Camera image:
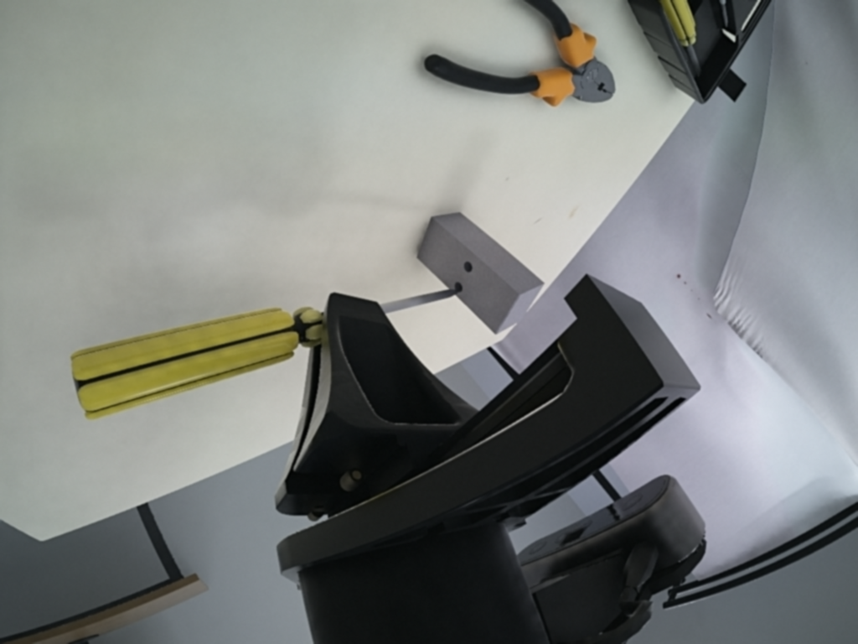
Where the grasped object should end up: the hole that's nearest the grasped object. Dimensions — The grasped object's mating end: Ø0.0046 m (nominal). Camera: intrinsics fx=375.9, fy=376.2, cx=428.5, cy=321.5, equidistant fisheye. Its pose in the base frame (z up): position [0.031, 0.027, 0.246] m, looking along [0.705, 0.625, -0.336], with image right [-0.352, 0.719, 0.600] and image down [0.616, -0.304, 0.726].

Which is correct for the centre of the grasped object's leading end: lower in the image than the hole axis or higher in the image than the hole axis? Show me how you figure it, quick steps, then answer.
Leading end at (457, 291), hole at (458, 287)
Gap along the axis ≈ 1.7 mm
Pushed straight in, it lands at (459, 290)
Its miss has a component of 3.7 px down in the image
Scale that way ≈ 1.82 px/mm
Offset = 3.7 / 1.82 = 2.0 mm
Answer: Lower
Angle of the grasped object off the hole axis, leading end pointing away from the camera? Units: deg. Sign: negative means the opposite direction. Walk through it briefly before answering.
Leading end at (457, 291)
50 mm back along its center line: (396, 305)
If it were straight, that would be at (384, 318)
The difference has a component of 13.5 px closer to the camera
At about 1.23 px/mm, that's 13.5 / 1.23 = 11.0 mm
Its tail end leans asin(11.0 / 50) = 13° that way, so its leading end points farther from the camera
Answer: +13
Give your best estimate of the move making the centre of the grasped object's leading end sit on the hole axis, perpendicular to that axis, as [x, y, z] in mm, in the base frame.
[-1.2, 0.0, -1.6]
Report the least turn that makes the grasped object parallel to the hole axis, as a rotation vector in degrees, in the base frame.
[3, 0, 13]
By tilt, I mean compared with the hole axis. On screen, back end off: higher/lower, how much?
Higher, 4°
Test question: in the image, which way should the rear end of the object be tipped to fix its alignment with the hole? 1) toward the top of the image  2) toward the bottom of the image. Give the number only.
2
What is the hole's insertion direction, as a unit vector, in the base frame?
[0.00, 1.00, 0.00]
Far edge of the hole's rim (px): (454, 288)
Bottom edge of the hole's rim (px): (460, 292)
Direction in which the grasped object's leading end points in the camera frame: [0.59, -0.19, 0.78]
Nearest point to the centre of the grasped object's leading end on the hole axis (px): (456, 287)
